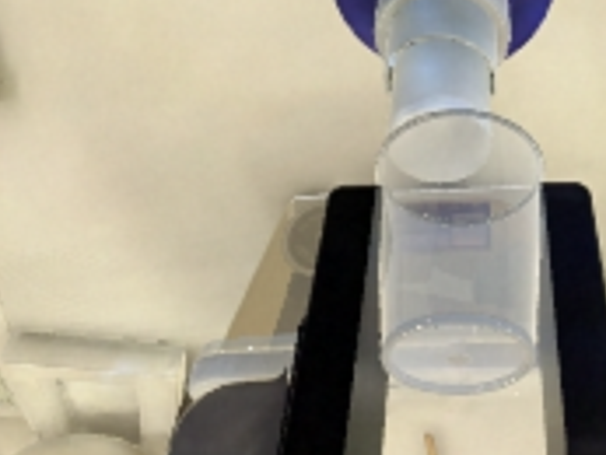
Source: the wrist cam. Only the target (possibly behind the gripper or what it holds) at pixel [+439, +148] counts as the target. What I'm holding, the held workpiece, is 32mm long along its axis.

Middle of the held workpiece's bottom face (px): (460, 170)
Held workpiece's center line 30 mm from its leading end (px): (458, 349)
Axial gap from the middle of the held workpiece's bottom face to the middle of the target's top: 8 mm
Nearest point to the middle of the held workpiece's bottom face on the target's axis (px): (438, 182)
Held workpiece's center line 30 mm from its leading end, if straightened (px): (461, 348)
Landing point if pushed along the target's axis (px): (460, 137)

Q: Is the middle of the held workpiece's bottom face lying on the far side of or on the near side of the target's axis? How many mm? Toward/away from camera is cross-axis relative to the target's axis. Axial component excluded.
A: Near side, 3 mm

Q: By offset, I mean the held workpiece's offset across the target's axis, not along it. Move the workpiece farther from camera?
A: Yes

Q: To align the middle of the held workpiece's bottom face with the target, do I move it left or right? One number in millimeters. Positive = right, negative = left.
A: -3

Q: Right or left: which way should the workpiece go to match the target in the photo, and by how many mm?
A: Left, 3 mm
